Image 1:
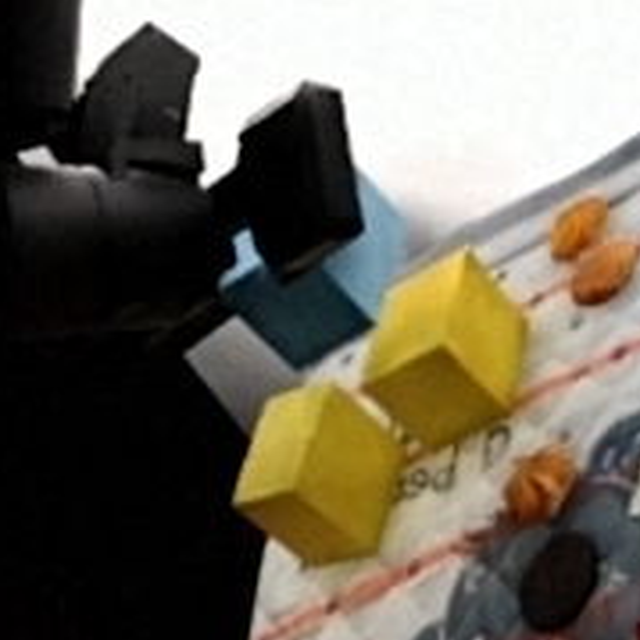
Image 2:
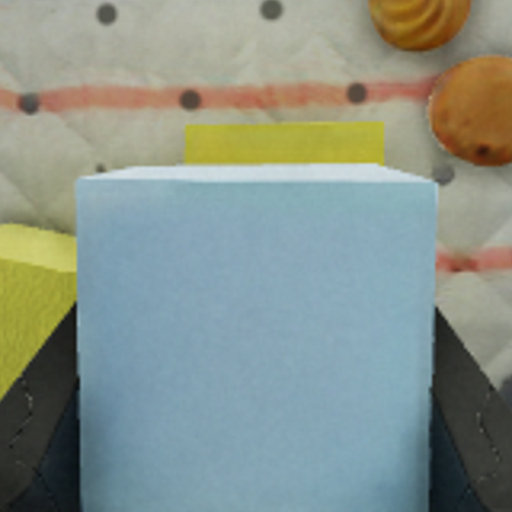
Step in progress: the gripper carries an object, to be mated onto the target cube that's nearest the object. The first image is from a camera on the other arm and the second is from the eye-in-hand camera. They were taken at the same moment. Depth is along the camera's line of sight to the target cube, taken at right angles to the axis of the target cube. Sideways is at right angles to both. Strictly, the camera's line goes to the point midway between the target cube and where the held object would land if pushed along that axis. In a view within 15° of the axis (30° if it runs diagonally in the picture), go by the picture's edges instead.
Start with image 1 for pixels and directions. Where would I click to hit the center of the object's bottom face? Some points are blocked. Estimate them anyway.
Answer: (351, 297)

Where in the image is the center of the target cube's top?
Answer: (411, 315)

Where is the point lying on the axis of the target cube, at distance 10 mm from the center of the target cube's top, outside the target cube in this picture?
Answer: (399, 302)

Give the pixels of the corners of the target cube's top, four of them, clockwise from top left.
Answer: (382, 291), (468, 245), (443, 342), (356, 389)

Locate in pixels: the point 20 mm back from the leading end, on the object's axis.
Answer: (325, 271)

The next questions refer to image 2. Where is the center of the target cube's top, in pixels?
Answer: (282, 221)

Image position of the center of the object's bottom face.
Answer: (255, 282)

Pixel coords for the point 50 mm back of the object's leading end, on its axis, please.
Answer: (253, 342)

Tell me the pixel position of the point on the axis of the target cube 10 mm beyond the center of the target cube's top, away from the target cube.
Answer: (284, 224)

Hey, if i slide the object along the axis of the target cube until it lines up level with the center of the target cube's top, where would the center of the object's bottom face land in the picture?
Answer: (256, 261)

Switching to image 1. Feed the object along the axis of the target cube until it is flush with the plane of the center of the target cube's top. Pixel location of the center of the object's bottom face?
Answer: (394, 342)

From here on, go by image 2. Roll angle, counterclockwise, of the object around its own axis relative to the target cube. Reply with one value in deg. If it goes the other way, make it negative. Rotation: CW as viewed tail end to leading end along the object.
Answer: 0

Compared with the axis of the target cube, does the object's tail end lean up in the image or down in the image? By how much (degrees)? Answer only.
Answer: down, 1°

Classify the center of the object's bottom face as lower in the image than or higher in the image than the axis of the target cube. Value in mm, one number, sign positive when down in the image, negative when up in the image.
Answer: 12.5

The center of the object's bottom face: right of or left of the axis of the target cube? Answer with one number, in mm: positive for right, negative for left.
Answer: -8.1

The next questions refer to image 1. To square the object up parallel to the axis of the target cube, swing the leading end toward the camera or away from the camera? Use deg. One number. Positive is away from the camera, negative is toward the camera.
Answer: -1

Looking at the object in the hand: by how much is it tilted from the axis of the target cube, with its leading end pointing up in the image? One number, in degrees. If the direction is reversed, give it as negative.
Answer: 1
